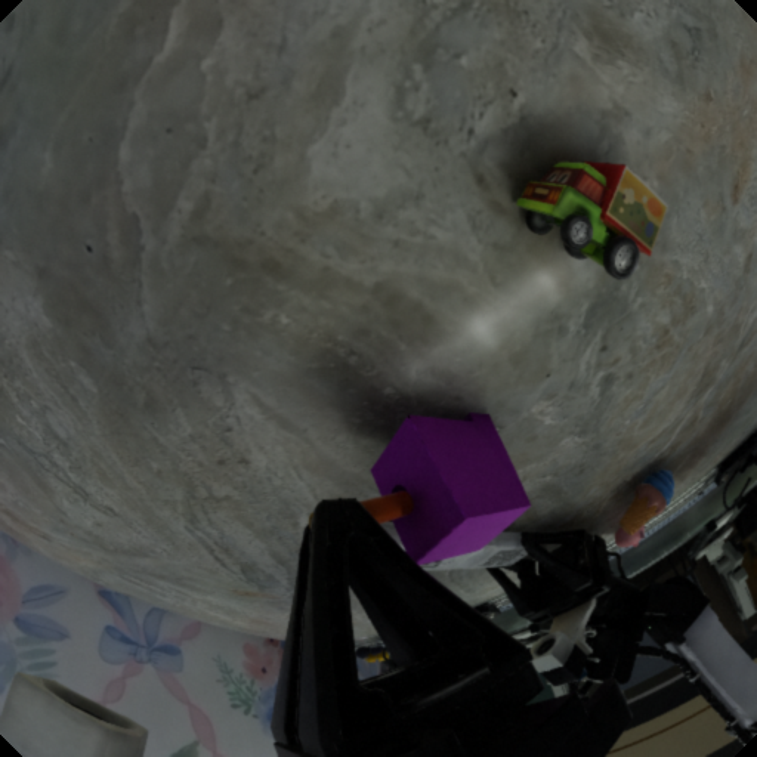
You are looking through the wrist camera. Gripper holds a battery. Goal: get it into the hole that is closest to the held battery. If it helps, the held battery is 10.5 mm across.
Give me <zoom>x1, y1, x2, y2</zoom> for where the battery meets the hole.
<zoom>330, 420, 480, 570</zoom>
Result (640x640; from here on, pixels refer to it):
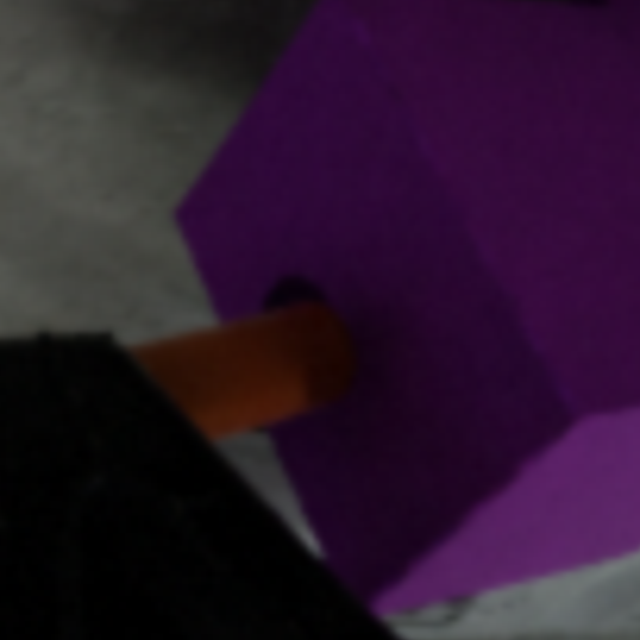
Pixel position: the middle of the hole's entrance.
[296, 337]
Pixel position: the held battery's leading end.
[324, 350]
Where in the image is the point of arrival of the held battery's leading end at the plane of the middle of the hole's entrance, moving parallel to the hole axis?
[340, 349]
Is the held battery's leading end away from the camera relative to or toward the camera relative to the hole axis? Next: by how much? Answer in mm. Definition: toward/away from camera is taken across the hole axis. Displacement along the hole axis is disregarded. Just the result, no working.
7.0 mm toward
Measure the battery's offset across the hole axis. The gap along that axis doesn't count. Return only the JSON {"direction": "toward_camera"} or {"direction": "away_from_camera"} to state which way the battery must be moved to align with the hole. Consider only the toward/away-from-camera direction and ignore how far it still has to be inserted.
{"direction": "away_from_camera"}
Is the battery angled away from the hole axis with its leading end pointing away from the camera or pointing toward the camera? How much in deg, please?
4° away
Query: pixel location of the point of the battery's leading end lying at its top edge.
[314, 299]
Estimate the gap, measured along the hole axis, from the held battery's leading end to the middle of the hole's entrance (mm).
2.0
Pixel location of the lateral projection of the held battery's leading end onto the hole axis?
[280, 338]
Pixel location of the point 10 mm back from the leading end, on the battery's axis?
[247, 373]
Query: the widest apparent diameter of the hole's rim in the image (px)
125
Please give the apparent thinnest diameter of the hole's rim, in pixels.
77
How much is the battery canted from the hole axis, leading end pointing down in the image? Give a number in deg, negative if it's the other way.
-9
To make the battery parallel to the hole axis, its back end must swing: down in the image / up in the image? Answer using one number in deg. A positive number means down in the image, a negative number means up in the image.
-9
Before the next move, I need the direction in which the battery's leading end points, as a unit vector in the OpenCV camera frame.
[0.77, 0.01, 0.64]
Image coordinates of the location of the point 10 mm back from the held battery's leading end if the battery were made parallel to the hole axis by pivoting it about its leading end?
[240, 356]
